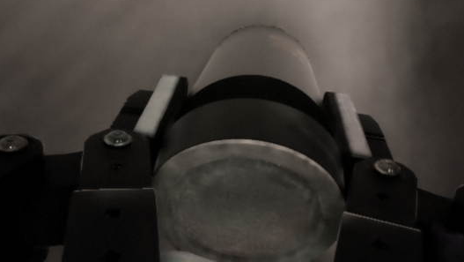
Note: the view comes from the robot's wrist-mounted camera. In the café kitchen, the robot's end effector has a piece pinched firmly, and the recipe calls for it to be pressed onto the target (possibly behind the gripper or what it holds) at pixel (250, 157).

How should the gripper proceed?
Tilt the piece's tail end 23 degrees to the near side, pivoting on its leading end. Move the piece 0.5 mm to the far side. Then slide it straight on.

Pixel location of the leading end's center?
(249, 169)

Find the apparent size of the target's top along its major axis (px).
169

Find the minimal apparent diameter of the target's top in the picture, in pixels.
156

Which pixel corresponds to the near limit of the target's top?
(261, 74)

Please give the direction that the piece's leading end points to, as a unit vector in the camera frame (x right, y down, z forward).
[0.08, -0.63, 0.78]

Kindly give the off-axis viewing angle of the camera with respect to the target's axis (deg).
21

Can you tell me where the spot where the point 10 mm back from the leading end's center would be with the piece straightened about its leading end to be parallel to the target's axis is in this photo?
(247, 188)

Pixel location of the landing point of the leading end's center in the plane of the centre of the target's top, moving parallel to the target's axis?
(251, 155)
